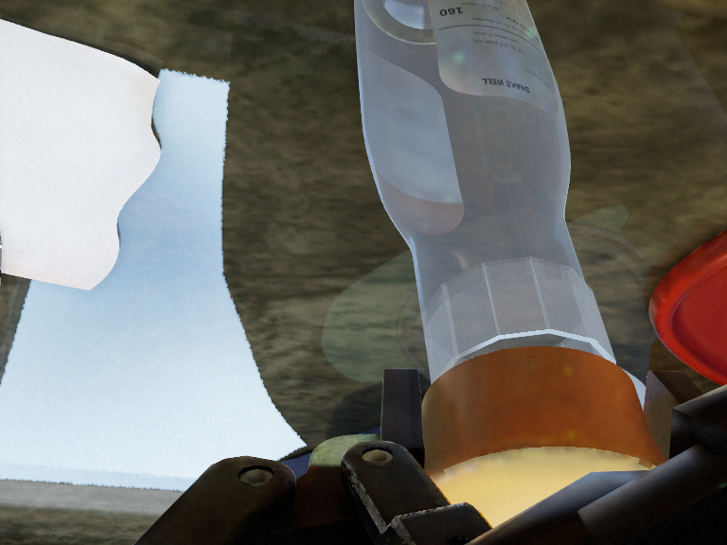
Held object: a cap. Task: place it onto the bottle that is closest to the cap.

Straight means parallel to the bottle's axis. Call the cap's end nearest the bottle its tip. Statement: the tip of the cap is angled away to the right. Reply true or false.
true
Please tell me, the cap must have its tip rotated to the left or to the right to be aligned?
To the left.
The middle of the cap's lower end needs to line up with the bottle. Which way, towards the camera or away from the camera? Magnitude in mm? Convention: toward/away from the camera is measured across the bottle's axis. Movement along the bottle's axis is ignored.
1.7 mm away
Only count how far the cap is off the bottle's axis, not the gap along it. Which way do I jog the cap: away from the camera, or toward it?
away
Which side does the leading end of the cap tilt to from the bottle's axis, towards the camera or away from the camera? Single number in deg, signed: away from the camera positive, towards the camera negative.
-0.2
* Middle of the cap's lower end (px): (527, 406)
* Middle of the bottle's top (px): (523, 386)
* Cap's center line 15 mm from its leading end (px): (535, 471)
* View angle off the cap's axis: 59.2 degrees
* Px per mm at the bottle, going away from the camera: 2.5
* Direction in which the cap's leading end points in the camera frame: [0.03, -0.76, 0.66]
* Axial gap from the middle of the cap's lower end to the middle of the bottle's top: 6.3 mm
